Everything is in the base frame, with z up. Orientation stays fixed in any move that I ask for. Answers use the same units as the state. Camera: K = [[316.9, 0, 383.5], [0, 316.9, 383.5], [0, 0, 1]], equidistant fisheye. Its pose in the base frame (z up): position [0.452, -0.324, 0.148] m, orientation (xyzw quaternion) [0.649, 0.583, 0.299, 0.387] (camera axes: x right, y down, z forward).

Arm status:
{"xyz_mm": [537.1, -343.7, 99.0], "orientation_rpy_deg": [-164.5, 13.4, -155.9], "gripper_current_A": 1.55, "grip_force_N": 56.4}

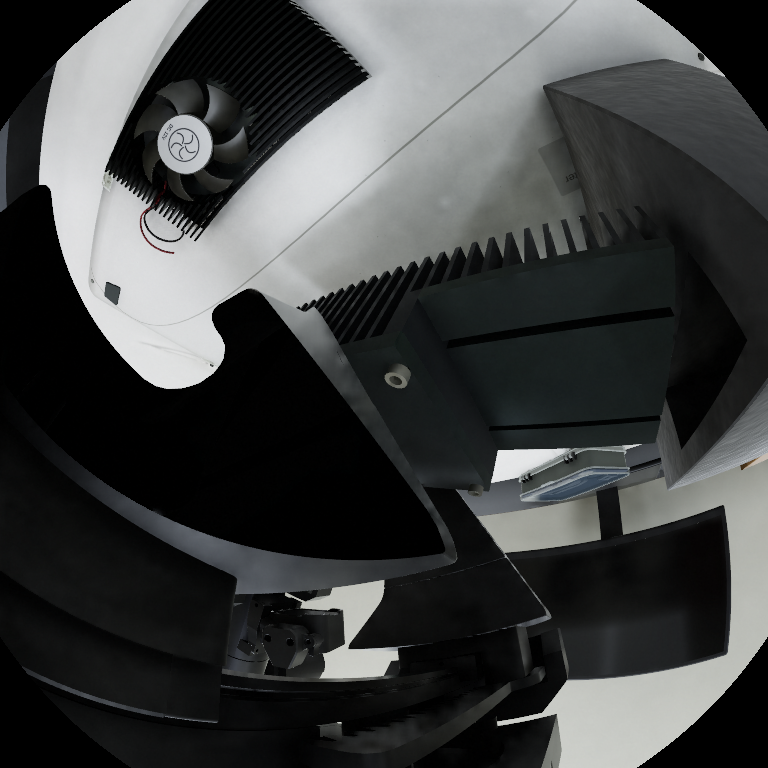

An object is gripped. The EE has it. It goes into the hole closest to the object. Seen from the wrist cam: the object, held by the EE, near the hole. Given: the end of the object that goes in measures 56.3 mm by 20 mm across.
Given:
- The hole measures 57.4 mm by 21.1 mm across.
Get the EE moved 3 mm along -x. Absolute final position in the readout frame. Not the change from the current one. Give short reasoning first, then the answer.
Now at [537.1, -343.7, 99.0]
Move by [-3.0, 0.0, 0.0]
x: 537.1 - 3.0 = 534.1
y: -343.7 + 0.0 = -343.7
z: 99.0 + 0.0 = 99.0
So: [534.1, -343.7, 99.0]
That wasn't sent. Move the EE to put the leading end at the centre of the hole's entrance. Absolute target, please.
[540.1, -333.5, 106.3]
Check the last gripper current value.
1.55 A
